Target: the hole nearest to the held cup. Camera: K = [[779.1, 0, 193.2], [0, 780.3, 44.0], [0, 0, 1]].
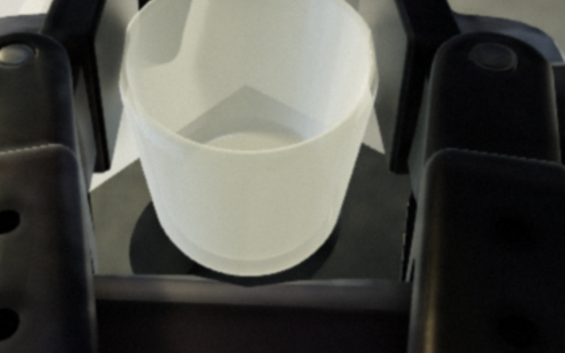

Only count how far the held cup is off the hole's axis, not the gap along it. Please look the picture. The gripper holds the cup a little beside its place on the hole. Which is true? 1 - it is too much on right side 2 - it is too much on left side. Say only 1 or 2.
1
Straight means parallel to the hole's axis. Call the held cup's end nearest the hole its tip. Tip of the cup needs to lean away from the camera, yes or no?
No
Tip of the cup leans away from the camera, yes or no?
Yes
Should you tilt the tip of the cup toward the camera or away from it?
toward
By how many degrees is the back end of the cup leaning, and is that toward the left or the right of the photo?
10°, toward the right.
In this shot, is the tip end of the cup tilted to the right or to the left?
It's tilted to the left.
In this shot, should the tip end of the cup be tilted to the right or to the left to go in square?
It should be tilted to the right.
